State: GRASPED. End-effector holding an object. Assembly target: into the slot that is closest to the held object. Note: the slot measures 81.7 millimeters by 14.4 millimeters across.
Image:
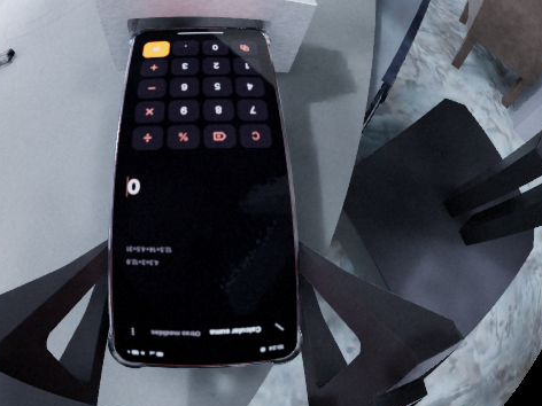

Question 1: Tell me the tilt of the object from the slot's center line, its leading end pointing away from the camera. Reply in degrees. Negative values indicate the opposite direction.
-4.0
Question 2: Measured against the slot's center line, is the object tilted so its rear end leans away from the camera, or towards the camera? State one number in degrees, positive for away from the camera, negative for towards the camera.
4.0
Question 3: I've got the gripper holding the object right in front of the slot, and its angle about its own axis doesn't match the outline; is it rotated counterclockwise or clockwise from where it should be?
It's rotated 2.6° counterclockwise from where it should be.
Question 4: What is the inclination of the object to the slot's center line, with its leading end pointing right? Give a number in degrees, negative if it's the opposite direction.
0.6
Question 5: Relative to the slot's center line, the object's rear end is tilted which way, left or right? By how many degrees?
left, 0.6°
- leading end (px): [199, 30]
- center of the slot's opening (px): [199, 26]
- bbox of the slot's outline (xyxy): [126, 19, 272, 39]
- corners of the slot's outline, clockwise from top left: [126, 19], [272, 21], [267, 39], [130, 38]
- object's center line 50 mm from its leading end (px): [200, 102]
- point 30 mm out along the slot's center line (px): [200, 62]
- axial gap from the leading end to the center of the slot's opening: 1 mm
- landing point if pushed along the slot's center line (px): [199, 28]
